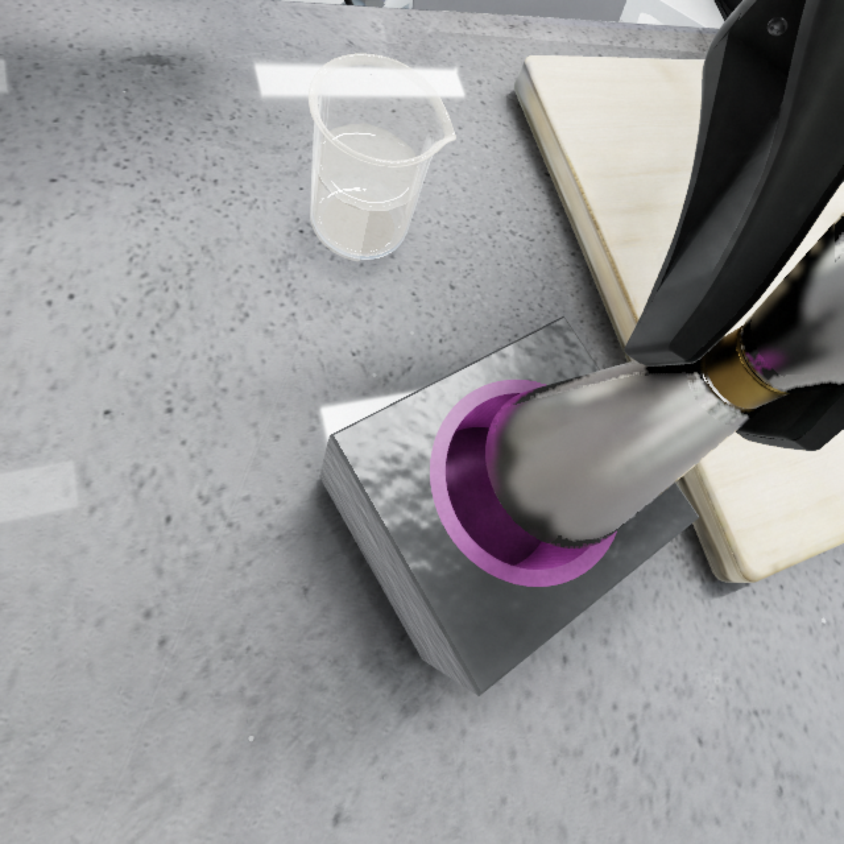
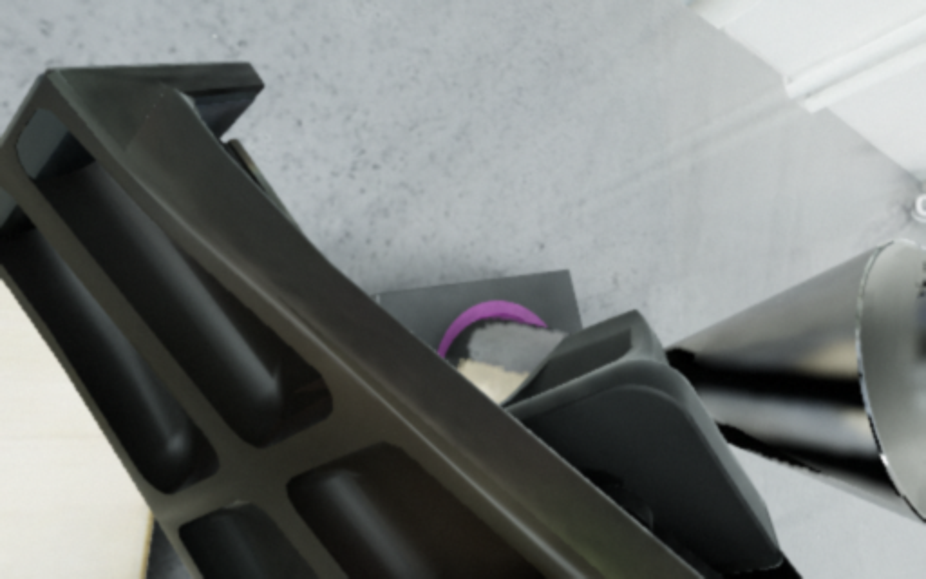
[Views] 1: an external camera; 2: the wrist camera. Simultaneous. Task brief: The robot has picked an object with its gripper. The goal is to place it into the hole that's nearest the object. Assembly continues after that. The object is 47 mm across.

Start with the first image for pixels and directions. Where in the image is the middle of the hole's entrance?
x=530, y=476
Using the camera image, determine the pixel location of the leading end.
x=561, y=464
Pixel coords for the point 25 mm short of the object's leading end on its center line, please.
x=617, y=435
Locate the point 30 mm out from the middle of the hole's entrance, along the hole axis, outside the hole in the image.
x=587, y=452
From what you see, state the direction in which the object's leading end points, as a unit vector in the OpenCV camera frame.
[-0.29, 0.35, 0.89]
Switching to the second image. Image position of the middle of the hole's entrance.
x=507, y=386
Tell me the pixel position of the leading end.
x=501, y=386
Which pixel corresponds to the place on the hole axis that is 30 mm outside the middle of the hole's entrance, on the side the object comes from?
x=569, y=380
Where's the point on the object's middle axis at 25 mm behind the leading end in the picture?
x=549, y=385
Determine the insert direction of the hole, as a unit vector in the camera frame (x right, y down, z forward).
[-0.55, 0.21, 0.81]
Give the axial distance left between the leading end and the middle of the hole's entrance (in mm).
6
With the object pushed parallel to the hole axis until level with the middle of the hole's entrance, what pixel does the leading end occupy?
x=491, y=387
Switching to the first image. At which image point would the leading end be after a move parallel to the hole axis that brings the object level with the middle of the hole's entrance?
x=551, y=468
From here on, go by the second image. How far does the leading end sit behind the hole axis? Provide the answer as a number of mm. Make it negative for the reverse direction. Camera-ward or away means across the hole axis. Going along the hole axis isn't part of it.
-7
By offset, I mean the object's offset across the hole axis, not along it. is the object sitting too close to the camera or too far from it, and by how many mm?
too close to the camera, 7 mm
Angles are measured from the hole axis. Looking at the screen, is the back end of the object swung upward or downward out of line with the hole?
downward
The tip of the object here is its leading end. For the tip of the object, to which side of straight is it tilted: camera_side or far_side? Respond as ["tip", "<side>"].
["tip", "far_side"]
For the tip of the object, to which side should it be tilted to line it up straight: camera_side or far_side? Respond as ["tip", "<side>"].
["tip", "camera_side"]
